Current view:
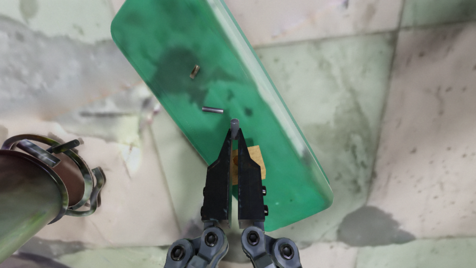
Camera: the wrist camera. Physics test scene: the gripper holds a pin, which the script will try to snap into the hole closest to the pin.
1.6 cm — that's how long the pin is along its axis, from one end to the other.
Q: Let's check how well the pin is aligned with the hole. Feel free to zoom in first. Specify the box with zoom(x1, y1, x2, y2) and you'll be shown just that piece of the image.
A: zoom(210, 90, 310, 190)
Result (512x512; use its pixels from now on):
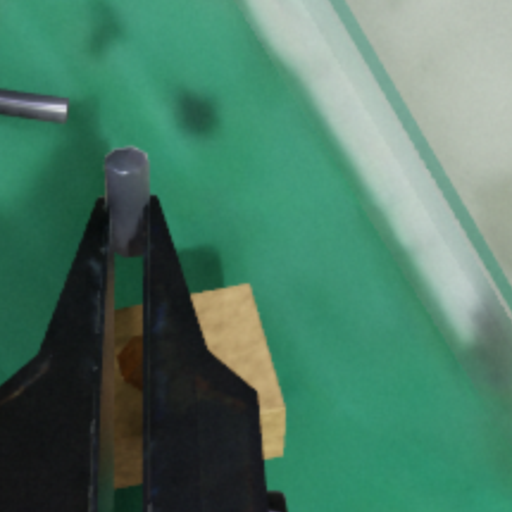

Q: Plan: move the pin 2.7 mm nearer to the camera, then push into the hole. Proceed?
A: No. Tilt the pin's rear end 5.2° to the left and 5.4° nearer to the camera, pivoting on its leading end. Then make that move, and guide it straight in.
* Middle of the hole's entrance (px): (151, 361)
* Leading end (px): (130, 243)
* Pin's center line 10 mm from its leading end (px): (127, 191)
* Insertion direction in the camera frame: [0.10, 0.60, 0.79]
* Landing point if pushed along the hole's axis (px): (149, 347)
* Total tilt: 7.5°
